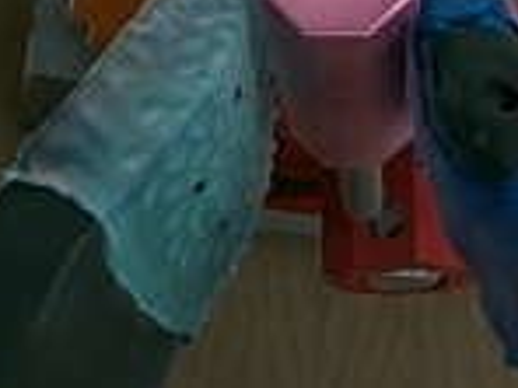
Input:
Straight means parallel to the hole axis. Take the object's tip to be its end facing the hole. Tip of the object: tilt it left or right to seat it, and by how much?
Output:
Right by 12°
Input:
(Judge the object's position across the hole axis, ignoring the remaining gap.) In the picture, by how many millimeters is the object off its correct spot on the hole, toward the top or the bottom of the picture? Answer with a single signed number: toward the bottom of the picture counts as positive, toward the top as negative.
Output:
+1.5 mm
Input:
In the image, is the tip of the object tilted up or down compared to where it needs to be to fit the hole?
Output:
down
